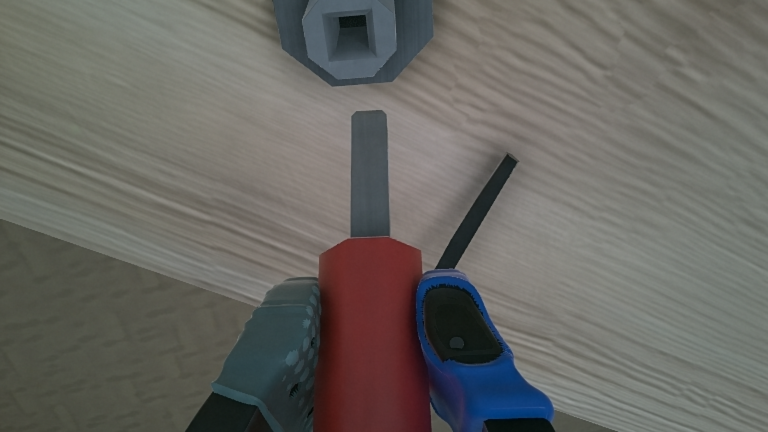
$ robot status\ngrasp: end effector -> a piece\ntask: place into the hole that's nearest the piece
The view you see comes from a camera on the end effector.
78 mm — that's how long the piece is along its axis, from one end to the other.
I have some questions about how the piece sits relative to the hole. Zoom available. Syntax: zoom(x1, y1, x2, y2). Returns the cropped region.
zoom(200, 0, 480, 280)
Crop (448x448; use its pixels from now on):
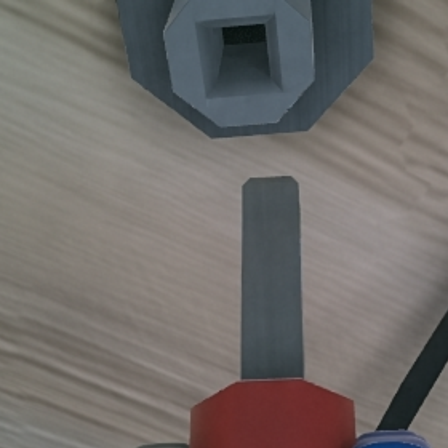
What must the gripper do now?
Tilt the piece's tail end 4° left and 23° closer to the camera, pivoting on its leading end. Move the piece 6.8 mm left and 4.4 mm closer to the camera. Then slide it straight in.
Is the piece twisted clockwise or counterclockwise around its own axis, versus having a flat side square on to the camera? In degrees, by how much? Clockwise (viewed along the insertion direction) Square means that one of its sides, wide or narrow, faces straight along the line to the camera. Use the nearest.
4° counterclockwise
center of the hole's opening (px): (239, 57)
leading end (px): (271, 189)
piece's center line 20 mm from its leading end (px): (273, 312)
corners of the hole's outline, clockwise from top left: (198, 24), (272, 18), (279, 89), (208, 95)
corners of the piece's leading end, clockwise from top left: (243, 173), (296, 171), (298, 204), (248, 206)
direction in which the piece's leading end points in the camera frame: [-0.02, -0.87, 0.50]
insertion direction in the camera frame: [0.01, -0.60, 0.80]
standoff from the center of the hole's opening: 36.5 mm
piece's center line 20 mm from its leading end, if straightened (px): (267, 266)
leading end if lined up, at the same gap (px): (225, 154)
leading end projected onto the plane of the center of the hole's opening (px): (277, 88)
